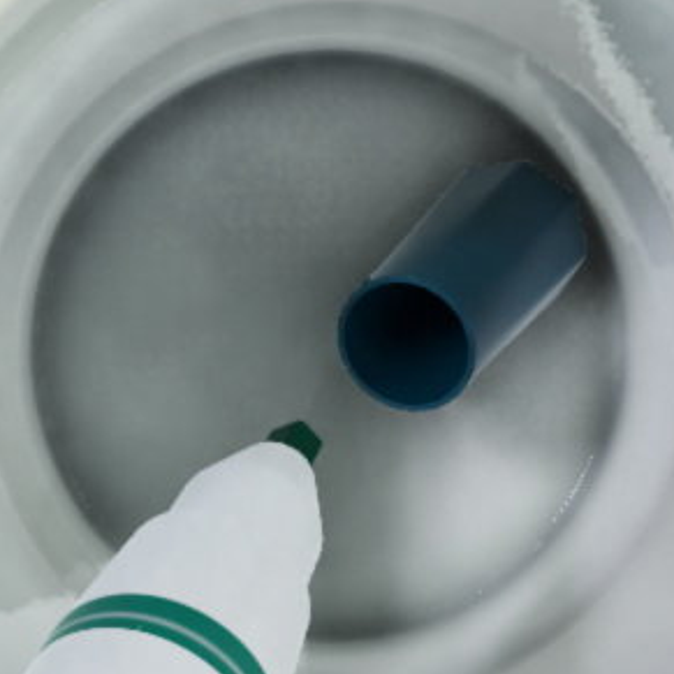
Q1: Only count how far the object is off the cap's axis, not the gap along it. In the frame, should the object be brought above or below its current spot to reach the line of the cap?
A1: Below

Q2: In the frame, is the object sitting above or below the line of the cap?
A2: Above

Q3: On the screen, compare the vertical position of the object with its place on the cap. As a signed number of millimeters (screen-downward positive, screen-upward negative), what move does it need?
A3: +3 mm

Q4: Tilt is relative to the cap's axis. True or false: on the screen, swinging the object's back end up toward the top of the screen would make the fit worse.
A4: False

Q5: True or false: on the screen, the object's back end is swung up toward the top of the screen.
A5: False

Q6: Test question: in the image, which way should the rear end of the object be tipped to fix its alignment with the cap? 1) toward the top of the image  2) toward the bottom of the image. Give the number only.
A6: 1

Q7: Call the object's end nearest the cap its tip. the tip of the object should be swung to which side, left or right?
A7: right

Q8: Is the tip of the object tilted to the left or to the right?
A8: The tip is tilted to the left.
